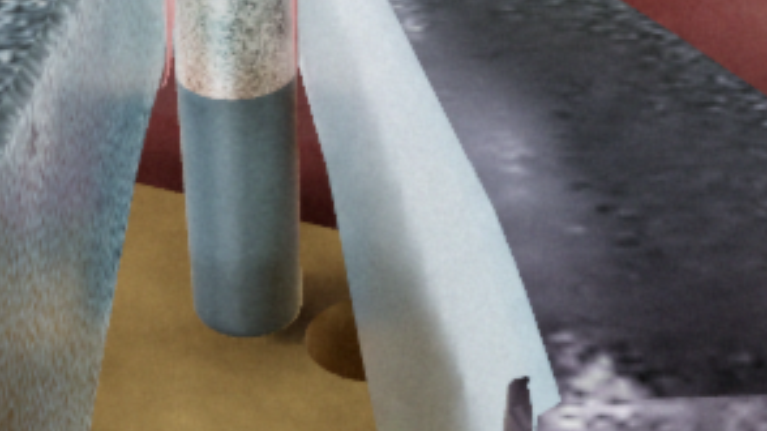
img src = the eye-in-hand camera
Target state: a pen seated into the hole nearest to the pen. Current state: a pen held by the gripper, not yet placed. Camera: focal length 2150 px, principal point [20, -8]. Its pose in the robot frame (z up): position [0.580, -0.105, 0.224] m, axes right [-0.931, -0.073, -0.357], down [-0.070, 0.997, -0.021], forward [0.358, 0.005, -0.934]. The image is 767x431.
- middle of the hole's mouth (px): [374, 338]
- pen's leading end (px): [247, 309]
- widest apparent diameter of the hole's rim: 141 px
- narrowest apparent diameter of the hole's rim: 85 px
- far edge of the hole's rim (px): [370, 296]
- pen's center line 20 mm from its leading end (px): [237, 95]
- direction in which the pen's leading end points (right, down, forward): [0.09, 0.88, 0.47]
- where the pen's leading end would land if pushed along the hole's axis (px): [249, 331]
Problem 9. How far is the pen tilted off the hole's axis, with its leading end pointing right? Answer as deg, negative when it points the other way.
-1
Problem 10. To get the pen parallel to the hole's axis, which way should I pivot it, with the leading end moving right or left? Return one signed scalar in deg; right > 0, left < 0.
1
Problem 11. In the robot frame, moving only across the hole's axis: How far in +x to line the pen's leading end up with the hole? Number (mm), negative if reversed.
-9.9
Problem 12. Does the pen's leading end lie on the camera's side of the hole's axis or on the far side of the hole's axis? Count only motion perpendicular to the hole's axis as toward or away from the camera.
far side
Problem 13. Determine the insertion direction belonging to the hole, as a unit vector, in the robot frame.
[0.00, 0.87, -0.49]
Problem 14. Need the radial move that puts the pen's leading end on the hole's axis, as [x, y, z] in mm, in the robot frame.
[-9.9, -0.6, -1.1]
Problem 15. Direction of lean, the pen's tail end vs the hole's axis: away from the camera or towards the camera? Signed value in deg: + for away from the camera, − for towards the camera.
0
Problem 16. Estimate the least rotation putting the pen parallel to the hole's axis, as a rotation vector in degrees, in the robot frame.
[0, 1, 1]
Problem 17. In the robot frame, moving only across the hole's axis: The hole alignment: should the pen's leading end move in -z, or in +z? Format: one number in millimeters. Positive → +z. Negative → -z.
-1.1
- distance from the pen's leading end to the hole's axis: 10.0 mm
